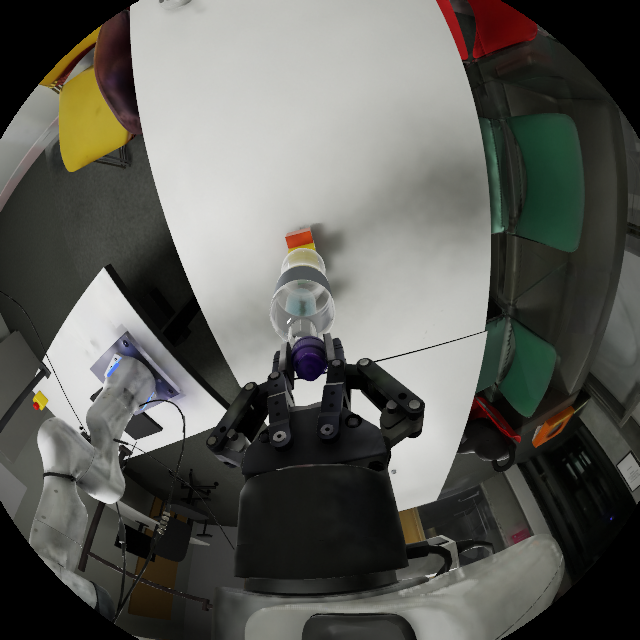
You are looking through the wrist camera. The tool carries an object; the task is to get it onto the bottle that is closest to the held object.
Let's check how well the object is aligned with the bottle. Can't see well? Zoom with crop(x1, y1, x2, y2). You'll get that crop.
crop(270, 320, 370, 420)
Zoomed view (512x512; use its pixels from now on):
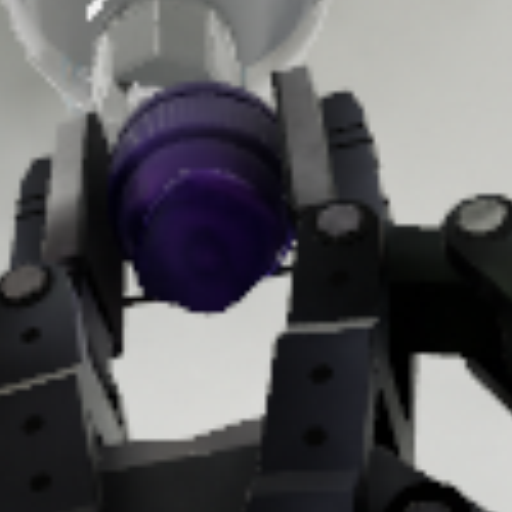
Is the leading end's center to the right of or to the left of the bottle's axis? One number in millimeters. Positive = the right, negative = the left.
+6.9
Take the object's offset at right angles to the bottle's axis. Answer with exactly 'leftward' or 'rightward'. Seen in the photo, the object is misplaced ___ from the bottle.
rightward
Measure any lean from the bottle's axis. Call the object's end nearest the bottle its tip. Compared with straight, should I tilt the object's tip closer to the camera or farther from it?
Closer to the camera.
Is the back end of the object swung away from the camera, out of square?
No
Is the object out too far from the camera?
Yes
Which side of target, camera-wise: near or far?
Far.
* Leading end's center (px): (206, 167)
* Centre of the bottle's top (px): (165, 116)
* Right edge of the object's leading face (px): (302, 167)
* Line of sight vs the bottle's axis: 34 degrees
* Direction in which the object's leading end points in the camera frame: [-0.01, -0.32, 0.95]
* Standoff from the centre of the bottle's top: 13.1 mm
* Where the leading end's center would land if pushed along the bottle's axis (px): (204, 124)
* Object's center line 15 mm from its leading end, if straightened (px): (208, 223)
